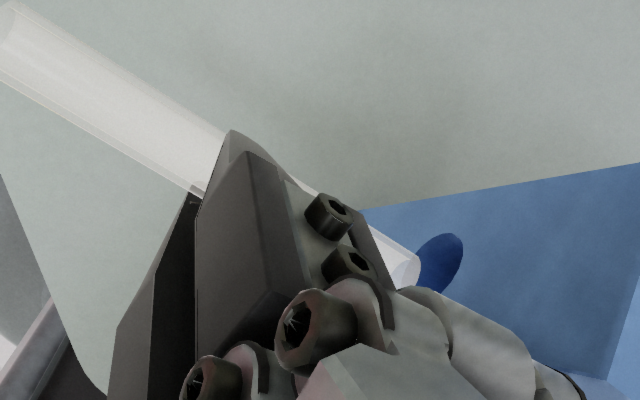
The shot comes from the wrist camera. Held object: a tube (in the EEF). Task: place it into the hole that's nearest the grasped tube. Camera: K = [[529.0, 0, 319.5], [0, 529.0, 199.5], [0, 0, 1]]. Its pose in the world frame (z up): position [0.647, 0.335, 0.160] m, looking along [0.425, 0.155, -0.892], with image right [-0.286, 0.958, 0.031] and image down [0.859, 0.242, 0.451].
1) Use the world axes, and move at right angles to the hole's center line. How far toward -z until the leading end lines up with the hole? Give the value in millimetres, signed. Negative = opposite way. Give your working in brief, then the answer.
Move toward the bottom of the picture ≈ -5.9 mm, along [0.86, -0.37, 0.35]
Move further from the camera ≈ -3.5 mm, along [0.32, -0.14, -0.94]
z: -5.9 × 0.35 + -3.5 × -0.94 = 1.2 mm
Answer: -1.2

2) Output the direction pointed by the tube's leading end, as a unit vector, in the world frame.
[0.34, 0.94, -0.01]

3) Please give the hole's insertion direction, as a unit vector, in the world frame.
[0.40, 0.92, 0.00]

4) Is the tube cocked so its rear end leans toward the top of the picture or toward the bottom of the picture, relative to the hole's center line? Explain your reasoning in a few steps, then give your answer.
Leading end at (400, 280)
50 mm back along its center line: (197, 155)
If it were straight, that would be at (207, 141)
The difference has a component of 17.3 px toward the bottom of the picture
At about 5.35 px/mm, that's 17.3 / 5.35 = 3.2 mm
Its rear end leans asin(3.2 / 50) = 4° that way, so its leading end points toward the top of the picture
Answer: down

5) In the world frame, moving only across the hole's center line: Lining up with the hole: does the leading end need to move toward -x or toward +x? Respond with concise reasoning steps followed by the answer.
Move toward the bottom of the picture ≈ -5.9 mm, along [0.86, -0.37, 0.35]
Move further from the camera ≈ -3.5 mm, along [0.32, -0.14, -0.94]
x: -5.9 × 0.86 + -3.5 × 0.32 = -6.2 mm
Answer: -x

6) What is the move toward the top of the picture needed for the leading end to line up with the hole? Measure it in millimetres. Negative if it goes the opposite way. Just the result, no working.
5.9

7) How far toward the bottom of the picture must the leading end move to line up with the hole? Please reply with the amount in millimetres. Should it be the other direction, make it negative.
-5.9

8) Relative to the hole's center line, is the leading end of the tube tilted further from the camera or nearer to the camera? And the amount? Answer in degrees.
nearer, 1°

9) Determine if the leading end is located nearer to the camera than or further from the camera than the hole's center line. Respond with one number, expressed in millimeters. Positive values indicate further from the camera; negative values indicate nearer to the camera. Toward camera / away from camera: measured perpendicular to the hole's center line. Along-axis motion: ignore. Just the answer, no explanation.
3.5

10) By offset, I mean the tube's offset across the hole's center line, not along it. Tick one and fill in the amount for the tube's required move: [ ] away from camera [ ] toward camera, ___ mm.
Toward camera, 3.5 mm

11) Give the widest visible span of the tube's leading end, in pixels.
59 px

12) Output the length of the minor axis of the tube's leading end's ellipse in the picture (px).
30 px

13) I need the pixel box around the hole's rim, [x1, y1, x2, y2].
[401, 233, 462, 305]

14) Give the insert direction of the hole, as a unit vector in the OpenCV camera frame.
[0.77, 0.56, 0.31]

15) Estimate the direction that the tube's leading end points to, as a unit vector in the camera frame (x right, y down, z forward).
[0.81, 0.51, 0.30]

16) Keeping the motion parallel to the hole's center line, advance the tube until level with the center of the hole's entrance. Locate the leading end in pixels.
(407, 285)

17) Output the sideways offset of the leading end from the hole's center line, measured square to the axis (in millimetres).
6.9 mm
